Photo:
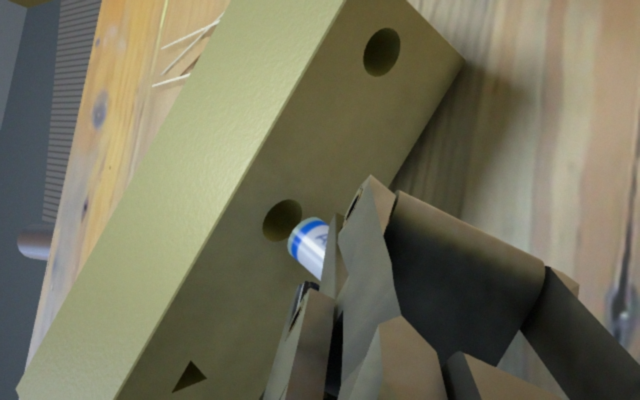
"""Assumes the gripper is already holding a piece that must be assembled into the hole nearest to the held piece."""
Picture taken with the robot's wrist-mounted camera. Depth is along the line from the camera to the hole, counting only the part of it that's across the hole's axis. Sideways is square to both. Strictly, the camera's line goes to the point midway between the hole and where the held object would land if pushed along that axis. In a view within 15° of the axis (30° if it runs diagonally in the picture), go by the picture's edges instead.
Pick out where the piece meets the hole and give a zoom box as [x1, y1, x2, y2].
[230, 170, 350, 290]
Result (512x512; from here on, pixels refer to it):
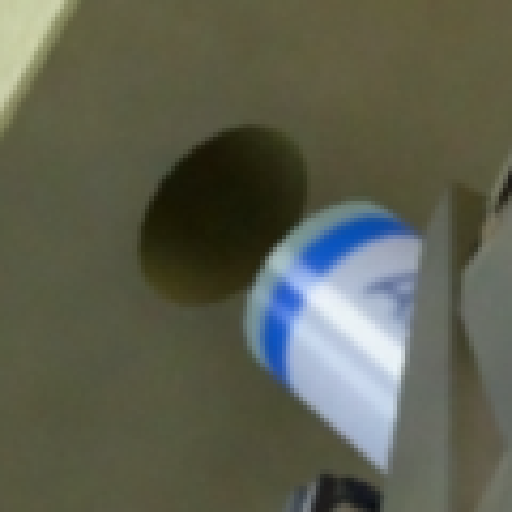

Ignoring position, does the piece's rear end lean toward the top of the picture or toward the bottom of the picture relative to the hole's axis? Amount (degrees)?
0°

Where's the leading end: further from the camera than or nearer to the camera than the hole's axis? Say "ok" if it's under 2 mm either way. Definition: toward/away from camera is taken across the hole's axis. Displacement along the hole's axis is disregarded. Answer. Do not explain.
further

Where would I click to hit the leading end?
[321, 284]

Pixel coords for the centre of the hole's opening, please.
[224, 216]

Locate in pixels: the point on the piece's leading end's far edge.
[368, 323]

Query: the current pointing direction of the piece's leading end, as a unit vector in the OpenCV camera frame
[-0.61, -0.46, 0.65]

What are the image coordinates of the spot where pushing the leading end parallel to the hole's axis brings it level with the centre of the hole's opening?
[253, 228]
